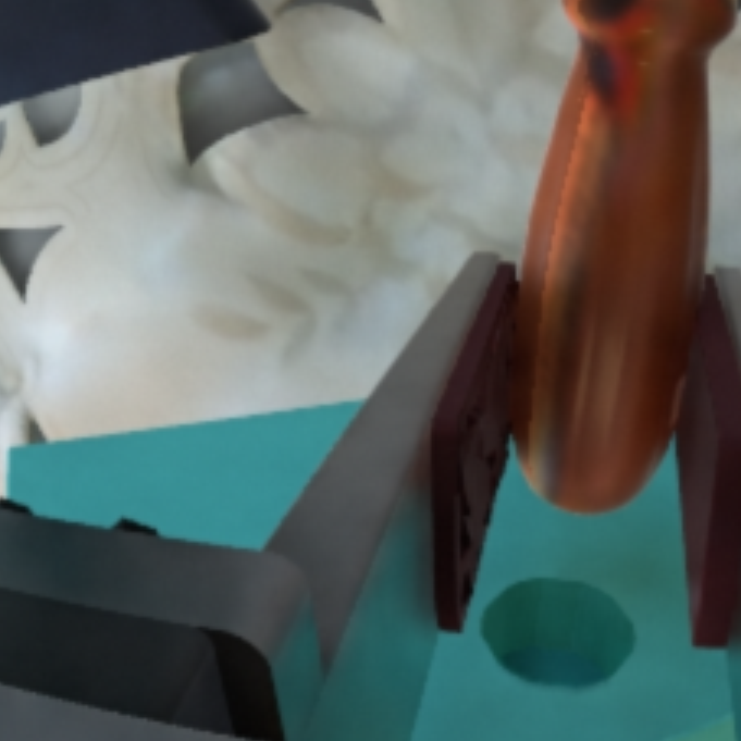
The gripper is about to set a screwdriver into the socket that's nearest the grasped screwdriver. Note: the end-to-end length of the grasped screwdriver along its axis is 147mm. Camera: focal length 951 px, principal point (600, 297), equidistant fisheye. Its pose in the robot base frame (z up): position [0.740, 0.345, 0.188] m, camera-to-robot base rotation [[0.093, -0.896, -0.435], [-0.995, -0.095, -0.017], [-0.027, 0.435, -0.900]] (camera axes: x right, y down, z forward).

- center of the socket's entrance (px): (558, 629)
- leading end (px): (582, 488)
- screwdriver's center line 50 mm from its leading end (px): (636, 105)
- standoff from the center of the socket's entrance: 2.58 cm
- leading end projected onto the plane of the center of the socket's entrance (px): (559, 629)

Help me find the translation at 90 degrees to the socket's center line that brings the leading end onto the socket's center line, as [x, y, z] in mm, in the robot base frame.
[0.0, 0.2, 0.0]

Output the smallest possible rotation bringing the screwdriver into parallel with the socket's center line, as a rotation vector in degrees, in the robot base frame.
[0, 4, -1]

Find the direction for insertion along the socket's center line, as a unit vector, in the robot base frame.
[-1.00, 0.04, 0.00]

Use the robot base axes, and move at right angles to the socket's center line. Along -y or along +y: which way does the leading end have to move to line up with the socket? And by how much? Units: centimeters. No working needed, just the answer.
+y, 0.02 cm

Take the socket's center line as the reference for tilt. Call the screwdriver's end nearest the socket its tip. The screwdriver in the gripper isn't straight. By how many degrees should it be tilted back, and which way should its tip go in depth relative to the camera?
4°, tip toward the camera

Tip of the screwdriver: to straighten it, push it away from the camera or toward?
Toward

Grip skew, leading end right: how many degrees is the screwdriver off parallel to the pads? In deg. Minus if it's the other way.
-4

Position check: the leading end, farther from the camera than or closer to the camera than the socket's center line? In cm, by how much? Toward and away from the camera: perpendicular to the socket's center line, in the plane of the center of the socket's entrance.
0.00 cm

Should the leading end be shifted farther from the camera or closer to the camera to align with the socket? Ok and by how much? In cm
0.00 cm
